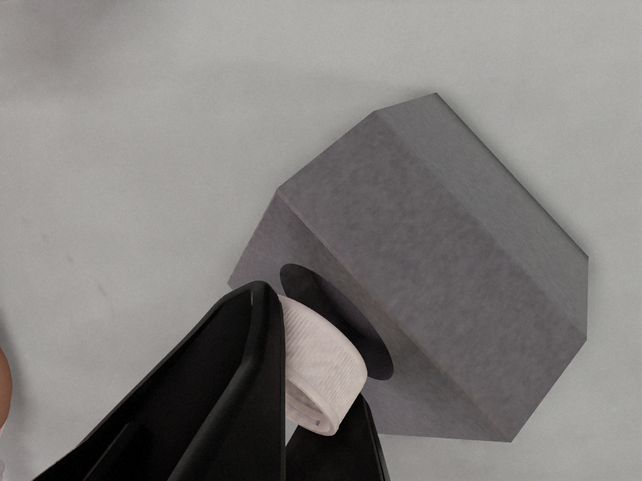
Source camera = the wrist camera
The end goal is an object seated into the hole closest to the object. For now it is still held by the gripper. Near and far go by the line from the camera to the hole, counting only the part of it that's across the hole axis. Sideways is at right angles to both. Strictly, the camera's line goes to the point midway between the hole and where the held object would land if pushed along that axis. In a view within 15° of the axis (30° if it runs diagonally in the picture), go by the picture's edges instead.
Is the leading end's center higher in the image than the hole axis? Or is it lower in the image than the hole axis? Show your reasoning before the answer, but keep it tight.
Leading end at (312, 336), hole at (333, 323)
Gap along the axis ≈ 6.0 mm
Pushed straight in, it lands at (331, 318)
Its miss has a component of 5.4 px up in the image
Scale that way ≈ 4.59 px/mm
Offset = 5.4 / 4.59 = 1.2 mm
Answer: higher
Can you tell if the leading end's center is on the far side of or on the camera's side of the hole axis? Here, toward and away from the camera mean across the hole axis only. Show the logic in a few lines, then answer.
Leading end at (312, 336), hole at (333, 323)
Gap along the axis ≈ 6.0 mm
Pushed straight in, it lands at (331, 318)
Its miss has a component of 1.6 px towards the camera
Scale that way ≈ 1.46 px/mm
Offset = 1.6 / 1.46 = 1.1 mm
Answer: camera's side
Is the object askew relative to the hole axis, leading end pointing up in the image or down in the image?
up
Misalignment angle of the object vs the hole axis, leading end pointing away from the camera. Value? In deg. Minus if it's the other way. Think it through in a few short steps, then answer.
If it were straight, the object would be seen about 74° from end-on
It's seen about 71° from end-on
Its tail end leans 74 - 71 = 3° towards the camera, so its leading end points away from the camera
Answer: 3
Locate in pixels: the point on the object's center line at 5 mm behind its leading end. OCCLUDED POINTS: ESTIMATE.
(298, 355)
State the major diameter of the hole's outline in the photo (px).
155 px
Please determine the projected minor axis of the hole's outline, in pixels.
49 px
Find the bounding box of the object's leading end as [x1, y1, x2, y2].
[258, 290, 370, 380]
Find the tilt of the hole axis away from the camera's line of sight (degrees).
72°
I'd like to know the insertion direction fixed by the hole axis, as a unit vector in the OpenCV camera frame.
[0.69, -0.61, 0.39]
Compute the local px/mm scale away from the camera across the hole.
1.4
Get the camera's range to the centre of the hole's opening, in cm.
12.6 cm
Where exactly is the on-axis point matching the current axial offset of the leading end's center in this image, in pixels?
(314, 341)
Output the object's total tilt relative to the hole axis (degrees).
10°
